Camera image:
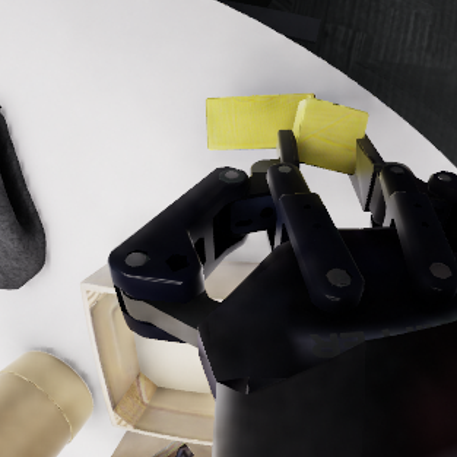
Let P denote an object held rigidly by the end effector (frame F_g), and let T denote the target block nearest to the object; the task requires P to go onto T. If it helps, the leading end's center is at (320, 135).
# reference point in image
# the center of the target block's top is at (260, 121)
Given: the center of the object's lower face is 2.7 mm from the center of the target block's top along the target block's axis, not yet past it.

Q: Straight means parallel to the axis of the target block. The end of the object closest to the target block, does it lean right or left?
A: It leans left.
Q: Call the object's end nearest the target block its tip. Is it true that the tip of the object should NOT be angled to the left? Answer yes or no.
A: yes
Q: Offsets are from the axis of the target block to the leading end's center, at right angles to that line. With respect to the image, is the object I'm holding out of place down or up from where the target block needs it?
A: down
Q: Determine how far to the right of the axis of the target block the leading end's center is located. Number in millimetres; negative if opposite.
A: 31.5
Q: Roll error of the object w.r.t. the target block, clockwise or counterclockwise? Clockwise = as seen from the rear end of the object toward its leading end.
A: clockwise
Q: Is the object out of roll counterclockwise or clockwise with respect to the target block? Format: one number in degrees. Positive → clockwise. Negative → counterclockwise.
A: 16
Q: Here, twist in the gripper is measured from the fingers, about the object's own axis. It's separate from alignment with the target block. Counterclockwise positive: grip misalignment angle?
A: -12°
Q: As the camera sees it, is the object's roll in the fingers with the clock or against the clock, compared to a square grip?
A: with the clock
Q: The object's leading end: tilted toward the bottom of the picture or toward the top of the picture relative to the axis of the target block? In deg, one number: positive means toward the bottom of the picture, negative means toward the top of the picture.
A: -1
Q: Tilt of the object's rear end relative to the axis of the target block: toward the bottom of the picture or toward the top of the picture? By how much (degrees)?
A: down, 1°
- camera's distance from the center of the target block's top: 19.1 cm
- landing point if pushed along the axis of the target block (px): (320, 135)
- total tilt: 5°
